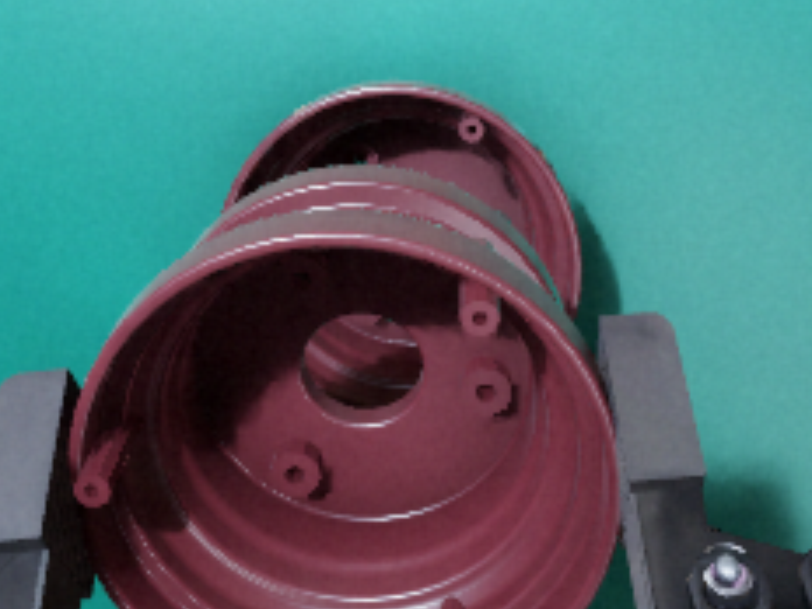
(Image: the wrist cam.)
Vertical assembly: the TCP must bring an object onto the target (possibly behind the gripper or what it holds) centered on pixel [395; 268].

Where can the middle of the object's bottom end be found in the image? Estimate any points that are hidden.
[364, 355]
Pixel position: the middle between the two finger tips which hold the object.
[343, 414]
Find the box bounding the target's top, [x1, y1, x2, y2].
[212, 84, 582, 450]
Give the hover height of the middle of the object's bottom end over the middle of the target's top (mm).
37
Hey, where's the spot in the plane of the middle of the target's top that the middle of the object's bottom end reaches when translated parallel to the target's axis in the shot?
[392, 267]
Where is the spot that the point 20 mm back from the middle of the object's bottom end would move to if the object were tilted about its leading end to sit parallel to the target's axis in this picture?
[343, 422]
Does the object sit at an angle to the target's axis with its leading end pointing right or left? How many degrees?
4° left
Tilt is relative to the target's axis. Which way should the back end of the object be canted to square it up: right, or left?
It should be canted left.
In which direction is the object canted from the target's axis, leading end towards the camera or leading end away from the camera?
Towards
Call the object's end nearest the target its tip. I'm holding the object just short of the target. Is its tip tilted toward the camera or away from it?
Toward the camera.
